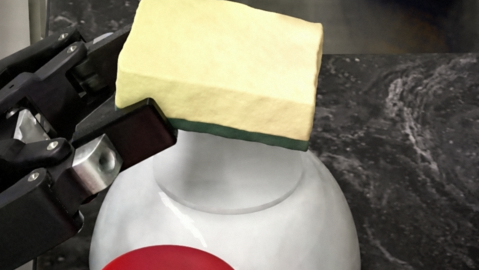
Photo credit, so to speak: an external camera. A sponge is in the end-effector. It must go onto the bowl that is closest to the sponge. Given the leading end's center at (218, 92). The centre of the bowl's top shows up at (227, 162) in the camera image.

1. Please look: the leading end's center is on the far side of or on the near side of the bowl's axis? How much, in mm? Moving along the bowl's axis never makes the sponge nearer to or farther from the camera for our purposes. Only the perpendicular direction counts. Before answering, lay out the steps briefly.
Leading end at (218, 92), bowl at (227, 162)
Gap along the axis ≈ 38.1 mm
Pushed straight on, it lands at (217, 166)
Its miss has a component of 3.7 px to the near side
Scale that way ≈ 1.45 px/mm
Offset = 3.7 / 1.45 = 2.6 mm
Final answer: near side, 2.6 mm
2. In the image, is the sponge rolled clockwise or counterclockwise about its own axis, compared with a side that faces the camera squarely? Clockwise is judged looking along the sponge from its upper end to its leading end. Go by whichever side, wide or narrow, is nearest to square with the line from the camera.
clockwise
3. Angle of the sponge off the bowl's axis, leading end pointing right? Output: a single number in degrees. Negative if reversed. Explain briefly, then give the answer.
Leading end at (218, 92)
20 mm back along its center line: (225, 50)
If it were straight, that would be at (219, 51)
The difference has a component of 5.7 px right
At about 2.48 px/mm, that's 5.7 / 2.48 = 2.3 mm
Its upper end leans asin(2.3 / 20) = 7° that way, so its leading end points left
Final answer: -7
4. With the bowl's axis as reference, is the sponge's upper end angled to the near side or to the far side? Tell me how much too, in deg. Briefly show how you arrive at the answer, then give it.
If it were straight, the sponge would be seen about 55° from end-on
It's seen about 59° from end-on
Its upper end leans 59 - 55 = 4° to the far side, so its leading end points to the near side
Final answer: far side, 4 deg
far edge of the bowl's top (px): (228, 117)
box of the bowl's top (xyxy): [153, 118, 301, 209]
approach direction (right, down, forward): [-0.01, 0.81, 0.58]
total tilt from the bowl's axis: 8 deg
